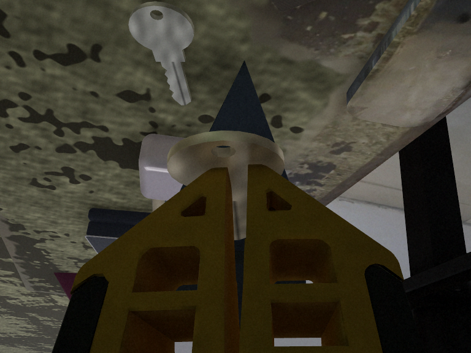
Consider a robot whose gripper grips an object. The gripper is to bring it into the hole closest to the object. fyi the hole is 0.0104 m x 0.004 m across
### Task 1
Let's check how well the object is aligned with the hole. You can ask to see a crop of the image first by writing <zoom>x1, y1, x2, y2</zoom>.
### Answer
<zoom>200, 200, 300, 300</zoom>
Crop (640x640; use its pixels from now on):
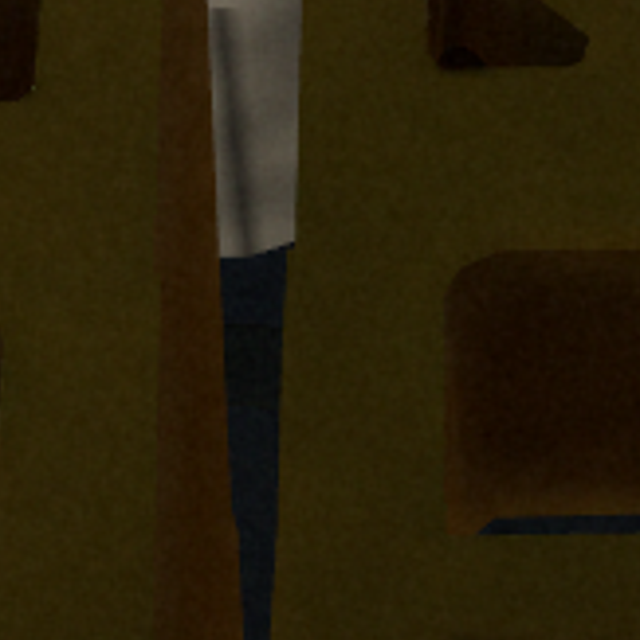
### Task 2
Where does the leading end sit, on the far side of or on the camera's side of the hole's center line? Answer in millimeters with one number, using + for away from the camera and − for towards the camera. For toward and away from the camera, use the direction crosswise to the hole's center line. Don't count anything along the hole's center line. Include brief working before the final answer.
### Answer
Leading end at (236,234), hole at (225,363)
Gap along the axis ≈ 18.3 mm
Pushed straight in, it lands at (212,350)
Its miss has a component of 10.3 px away from the camera
Scale that way ≈ 18.16 px/mm
Offset = 10.3 / 18.16 = 0.6 mm
=> 0.6
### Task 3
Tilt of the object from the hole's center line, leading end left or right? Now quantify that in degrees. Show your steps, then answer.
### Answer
Leading end at (236,234)
20 mm back along its center line: (213,85)
If it were straight, that would be at (269,74)
The difference has a component of 52.1 px left
At about 23.89 px/mm, that's 52.1 / 23.89 = 2.2 mm
Its back end leans asin(2.2 / 20) = 6° that way, so its leading end points right
=> Right, 6°
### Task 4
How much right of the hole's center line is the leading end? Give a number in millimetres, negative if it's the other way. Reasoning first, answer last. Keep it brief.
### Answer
Leading end at (236,234), hole at (225,363)
Gap along the axis ≈ 18.3 mm
Pushed straight in, it lands at (212,350)
Its miss has a component of 15.4 px left
Scale that way ≈ 18.94 px/mm
Offset = 15.4 / 18.94 = 0.8 mm
=> -0.8
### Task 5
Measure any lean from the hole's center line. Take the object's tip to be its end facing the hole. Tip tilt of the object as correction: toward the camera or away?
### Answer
As correction, the tip should be tilted 3° toward the camera.
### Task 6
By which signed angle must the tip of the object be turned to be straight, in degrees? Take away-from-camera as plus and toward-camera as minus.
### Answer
-3°
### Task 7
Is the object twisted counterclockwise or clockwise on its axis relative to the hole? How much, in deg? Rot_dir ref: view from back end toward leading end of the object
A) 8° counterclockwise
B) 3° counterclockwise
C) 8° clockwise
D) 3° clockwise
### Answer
B
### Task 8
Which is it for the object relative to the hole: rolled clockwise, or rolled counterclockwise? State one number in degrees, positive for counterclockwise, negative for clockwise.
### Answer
3
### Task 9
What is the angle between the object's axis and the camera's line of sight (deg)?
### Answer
18°
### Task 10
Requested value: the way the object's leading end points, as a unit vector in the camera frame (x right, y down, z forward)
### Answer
[0.05, 0.43, 0.90]
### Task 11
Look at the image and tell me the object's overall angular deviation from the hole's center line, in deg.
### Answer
7°
